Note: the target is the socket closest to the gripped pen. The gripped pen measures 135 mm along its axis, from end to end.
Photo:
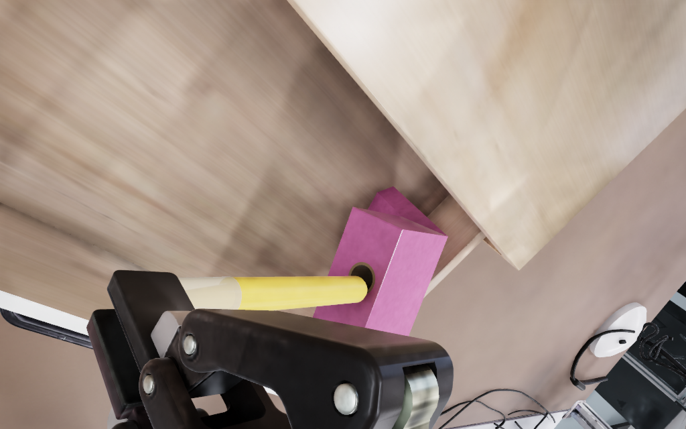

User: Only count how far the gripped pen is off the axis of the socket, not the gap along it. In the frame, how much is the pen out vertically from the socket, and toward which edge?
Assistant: 6.0 mm, toward the bottom edge
